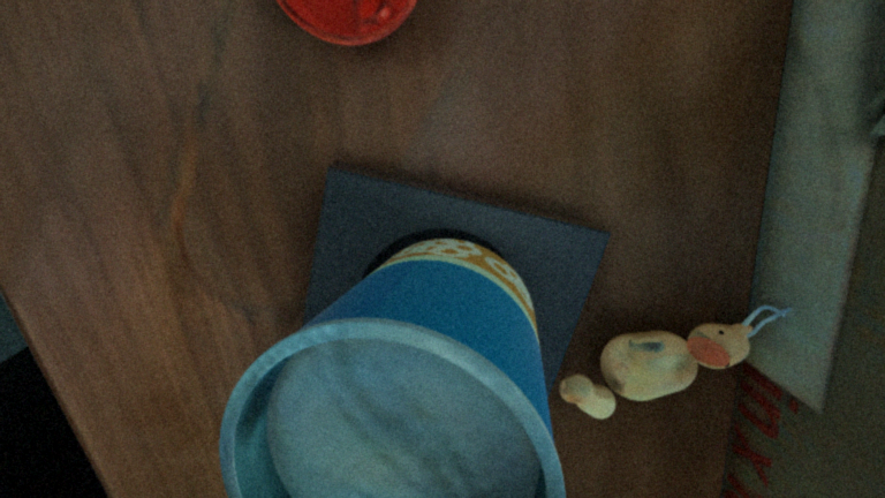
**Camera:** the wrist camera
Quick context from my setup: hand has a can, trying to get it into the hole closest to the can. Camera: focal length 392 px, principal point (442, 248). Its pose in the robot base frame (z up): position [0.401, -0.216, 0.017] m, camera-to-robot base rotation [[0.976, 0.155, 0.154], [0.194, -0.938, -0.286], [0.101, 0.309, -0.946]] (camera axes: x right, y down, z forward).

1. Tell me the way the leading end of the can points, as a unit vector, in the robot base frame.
[0.28, -0.04, -0.96]
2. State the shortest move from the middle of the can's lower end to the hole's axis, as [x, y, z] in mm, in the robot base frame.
[-2.5, 0.9, 0.0]
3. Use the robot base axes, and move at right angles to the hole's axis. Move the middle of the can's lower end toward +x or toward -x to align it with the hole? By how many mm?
2.5 mm -x
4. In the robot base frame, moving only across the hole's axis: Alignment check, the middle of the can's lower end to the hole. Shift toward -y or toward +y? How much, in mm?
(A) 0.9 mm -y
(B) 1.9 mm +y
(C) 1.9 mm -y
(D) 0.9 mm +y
D
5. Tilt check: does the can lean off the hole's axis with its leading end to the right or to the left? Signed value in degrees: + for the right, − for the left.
14
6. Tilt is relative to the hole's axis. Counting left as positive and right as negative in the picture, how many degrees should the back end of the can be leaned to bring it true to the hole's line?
-14°
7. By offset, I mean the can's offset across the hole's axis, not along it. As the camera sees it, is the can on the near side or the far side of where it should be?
the far side
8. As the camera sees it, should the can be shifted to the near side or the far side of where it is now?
the near side
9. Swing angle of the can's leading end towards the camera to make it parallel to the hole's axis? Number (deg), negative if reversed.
9
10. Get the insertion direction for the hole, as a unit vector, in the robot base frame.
[0.00, 0.00, -1.00]
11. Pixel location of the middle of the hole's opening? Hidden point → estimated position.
(438, 307)
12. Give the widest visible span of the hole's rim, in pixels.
164
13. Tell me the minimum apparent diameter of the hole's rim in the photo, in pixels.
147
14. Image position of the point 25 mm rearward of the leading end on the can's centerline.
(434, 353)
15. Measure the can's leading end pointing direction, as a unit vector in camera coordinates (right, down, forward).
[0.17, -0.21, 0.96]
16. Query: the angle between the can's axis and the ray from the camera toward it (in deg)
25
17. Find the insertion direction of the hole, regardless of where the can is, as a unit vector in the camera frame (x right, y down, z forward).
[-0.10, -0.31, 0.95]
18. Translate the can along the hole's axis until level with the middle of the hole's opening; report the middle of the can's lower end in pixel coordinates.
(444, 310)
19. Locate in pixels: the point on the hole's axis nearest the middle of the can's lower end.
(441, 319)
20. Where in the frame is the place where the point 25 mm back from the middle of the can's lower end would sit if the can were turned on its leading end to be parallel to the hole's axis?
(456, 361)
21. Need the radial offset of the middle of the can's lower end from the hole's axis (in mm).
2.7
